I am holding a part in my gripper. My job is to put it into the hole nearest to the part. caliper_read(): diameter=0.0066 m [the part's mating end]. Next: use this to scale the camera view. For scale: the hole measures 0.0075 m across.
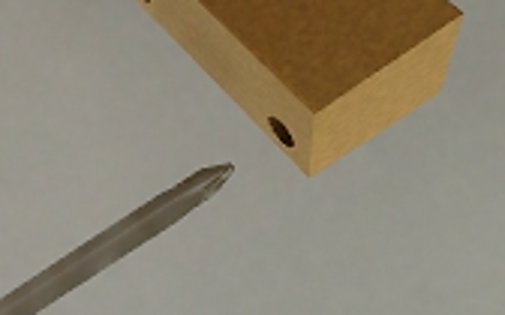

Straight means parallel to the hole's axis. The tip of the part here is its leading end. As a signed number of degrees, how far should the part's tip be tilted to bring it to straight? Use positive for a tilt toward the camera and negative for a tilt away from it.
+9°

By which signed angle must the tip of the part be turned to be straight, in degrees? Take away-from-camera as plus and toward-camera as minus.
-9°

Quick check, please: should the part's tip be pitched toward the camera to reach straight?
Yes
